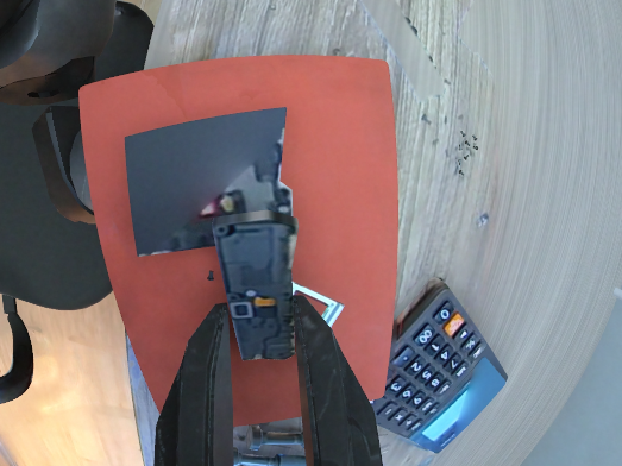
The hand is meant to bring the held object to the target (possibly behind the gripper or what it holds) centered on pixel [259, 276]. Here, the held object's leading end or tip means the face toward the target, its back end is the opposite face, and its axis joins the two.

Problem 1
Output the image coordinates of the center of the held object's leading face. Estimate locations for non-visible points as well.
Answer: (263, 300)

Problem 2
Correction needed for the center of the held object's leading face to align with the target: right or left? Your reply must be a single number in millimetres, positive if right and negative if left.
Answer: +1

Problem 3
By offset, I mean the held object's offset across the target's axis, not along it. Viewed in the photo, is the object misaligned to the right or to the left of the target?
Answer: Left

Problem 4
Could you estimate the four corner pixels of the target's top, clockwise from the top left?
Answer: (76, 86), (388, 56), (384, 397), (167, 434)

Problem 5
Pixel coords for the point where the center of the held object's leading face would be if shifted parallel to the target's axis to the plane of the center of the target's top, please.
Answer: (257, 278)

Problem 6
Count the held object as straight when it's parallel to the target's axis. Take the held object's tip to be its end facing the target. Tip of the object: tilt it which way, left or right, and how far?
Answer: 9.4° to the left

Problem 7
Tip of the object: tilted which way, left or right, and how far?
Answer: 9.4° to the right

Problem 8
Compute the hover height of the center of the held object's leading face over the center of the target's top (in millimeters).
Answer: 19

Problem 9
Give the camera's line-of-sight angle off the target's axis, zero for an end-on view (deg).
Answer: 22.0

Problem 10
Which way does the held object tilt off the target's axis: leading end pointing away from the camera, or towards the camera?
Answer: towards

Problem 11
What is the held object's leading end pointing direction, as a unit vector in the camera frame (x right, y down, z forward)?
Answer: [-0.06, -0.67, 0.74]

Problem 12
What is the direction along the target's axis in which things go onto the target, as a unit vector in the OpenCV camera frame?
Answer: [-0.15, -0.30, 0.94]

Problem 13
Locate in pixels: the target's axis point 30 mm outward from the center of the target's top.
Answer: (269, 314)
